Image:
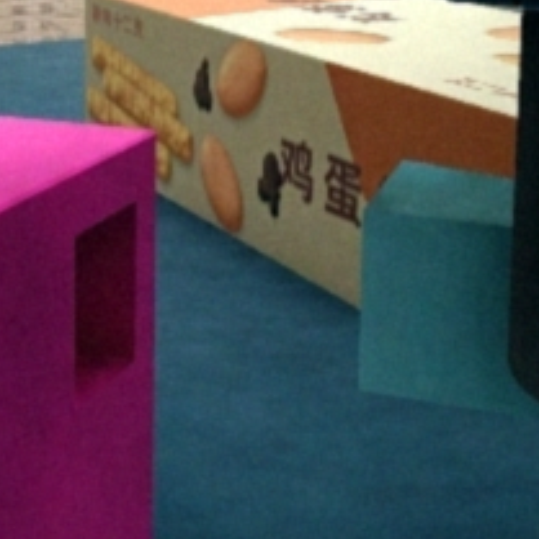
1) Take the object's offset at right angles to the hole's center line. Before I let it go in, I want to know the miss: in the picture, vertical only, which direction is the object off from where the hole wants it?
Up

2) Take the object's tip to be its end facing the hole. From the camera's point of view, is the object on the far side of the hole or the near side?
The near side

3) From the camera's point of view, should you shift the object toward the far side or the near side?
The far side

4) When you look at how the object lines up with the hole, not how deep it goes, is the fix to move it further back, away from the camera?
Yes
